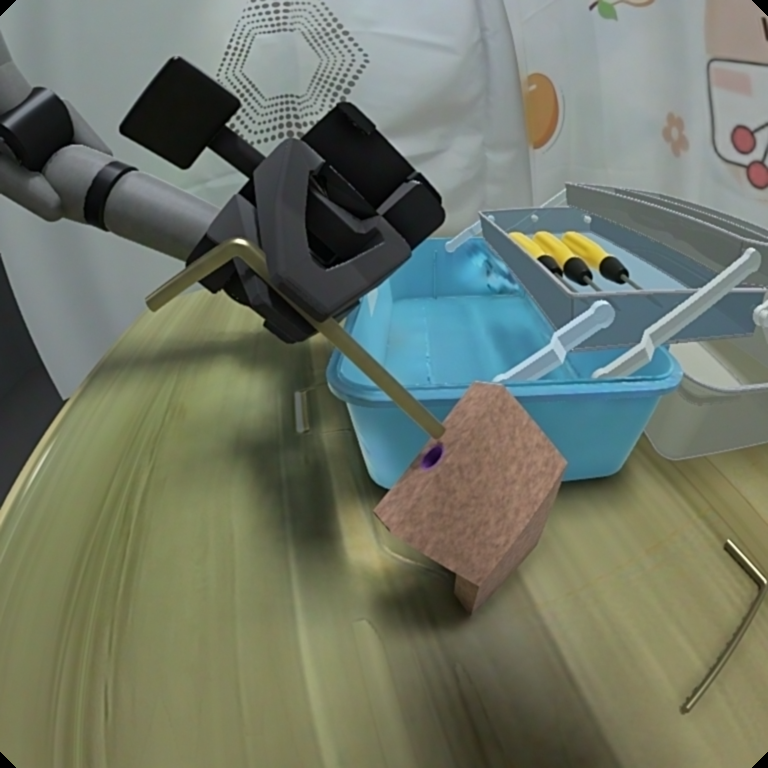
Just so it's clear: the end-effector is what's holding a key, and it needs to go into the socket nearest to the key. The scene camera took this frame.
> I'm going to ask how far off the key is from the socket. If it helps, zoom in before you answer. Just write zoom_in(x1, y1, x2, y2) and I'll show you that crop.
zoom_in(350, 330, 520, 500)
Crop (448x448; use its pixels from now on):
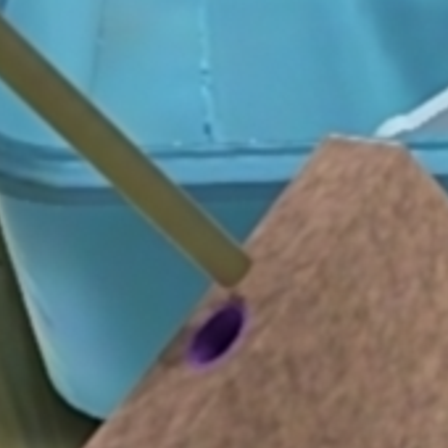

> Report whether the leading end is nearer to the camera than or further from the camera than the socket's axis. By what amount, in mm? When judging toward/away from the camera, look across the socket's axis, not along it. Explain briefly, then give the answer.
Leading end at [235, 271], socket at [217, 335]
Gap along the axis ≈ 3.6 mm
Pushed straight in, it lands at [257, 291]
Its miss has a component of 1.0 px nearer to the camera
Scale that way ≈ 4.94 px/mm
Offset = 1.0 / 4.94 = 0.2 mm
Answer: nearer, 0.2 mm

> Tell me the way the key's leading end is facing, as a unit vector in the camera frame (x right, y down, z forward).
[0.69, 0.64, 0.33]

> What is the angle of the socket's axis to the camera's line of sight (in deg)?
58 degrees

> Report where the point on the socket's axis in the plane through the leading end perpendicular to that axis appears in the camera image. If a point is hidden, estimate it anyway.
[194, 315]

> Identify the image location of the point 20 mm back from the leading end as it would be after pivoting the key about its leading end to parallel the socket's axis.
[102, 149]
